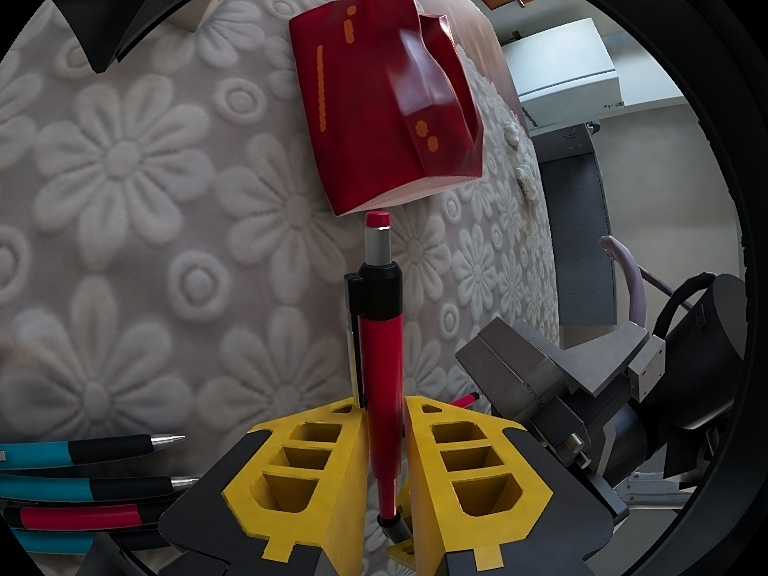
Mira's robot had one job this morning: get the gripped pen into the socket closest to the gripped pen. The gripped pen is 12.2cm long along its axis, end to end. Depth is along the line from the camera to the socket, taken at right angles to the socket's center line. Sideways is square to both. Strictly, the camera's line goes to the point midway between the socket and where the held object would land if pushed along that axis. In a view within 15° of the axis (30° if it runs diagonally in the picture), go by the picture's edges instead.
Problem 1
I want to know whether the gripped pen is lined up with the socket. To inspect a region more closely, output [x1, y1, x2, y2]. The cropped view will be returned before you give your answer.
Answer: [330, 450, 430, 550]
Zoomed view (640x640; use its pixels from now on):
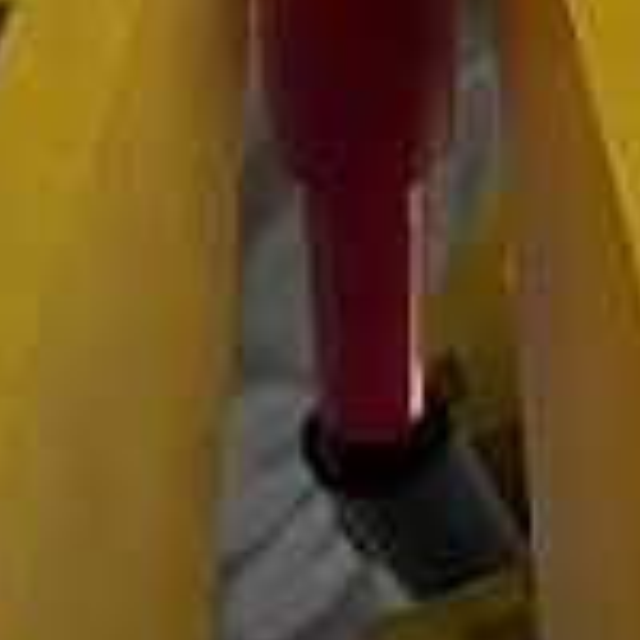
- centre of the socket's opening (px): (375, 434)
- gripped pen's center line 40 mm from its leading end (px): (357, 77)
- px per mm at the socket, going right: 14.4
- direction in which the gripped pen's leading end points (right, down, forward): [0.03, 0.93, 0.36]
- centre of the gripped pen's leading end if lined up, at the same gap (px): (368, 424)
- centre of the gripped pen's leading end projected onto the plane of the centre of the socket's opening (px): (377, 409)
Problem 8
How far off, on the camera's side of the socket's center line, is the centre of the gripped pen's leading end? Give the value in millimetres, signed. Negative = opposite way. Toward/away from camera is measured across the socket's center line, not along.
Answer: -2
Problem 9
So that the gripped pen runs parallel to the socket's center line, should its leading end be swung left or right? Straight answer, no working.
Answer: right
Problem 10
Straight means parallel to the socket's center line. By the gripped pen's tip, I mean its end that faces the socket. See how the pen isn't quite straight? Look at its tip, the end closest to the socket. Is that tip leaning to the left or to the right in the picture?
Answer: Left
